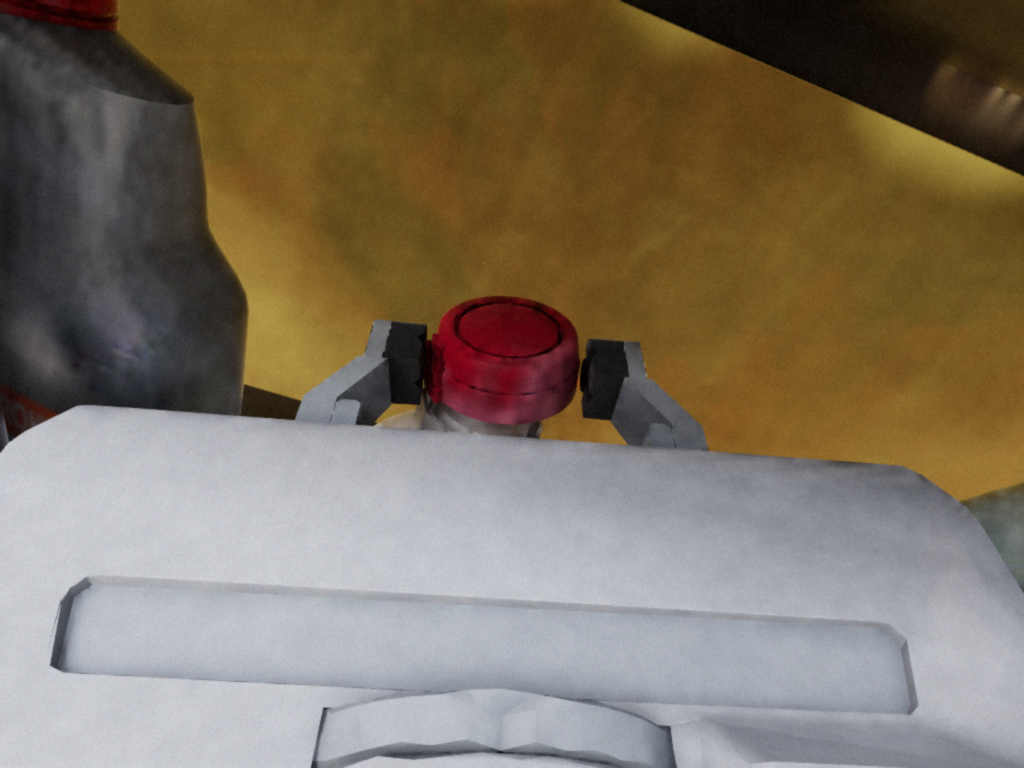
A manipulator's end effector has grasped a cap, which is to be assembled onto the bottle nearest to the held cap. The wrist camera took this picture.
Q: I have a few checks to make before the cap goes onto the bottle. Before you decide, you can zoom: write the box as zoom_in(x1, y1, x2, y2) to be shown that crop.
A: zoom_in(380, 260, 630, 510)
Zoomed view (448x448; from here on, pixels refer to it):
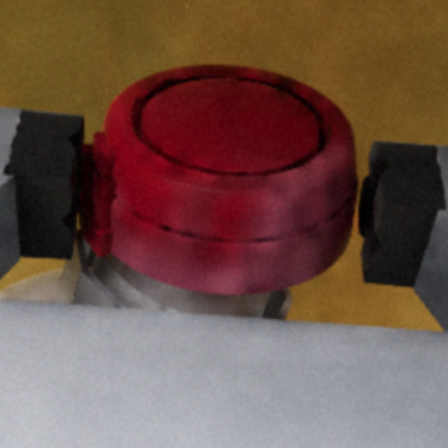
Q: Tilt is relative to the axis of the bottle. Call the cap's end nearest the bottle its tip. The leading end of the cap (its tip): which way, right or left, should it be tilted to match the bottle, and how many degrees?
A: Left, 14°
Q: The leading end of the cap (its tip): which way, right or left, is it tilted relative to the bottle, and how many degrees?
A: Right, 14°
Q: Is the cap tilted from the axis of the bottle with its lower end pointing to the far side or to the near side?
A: Far side
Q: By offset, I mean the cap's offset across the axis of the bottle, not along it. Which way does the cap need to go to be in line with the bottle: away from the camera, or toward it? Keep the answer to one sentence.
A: It needs to go away from the camera.
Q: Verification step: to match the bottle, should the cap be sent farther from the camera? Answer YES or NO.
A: YES
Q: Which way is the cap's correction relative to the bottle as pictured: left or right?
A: Left
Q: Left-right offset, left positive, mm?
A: -1.4 mm
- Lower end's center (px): (215, 214)
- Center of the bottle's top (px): (189, 260)
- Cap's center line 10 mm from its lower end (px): (220, 165)
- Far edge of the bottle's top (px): (205, 218)
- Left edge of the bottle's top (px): (105, 227)
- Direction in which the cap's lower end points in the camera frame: [-0.08, 0.81, 0.58]
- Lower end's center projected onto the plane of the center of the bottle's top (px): (194, 267)
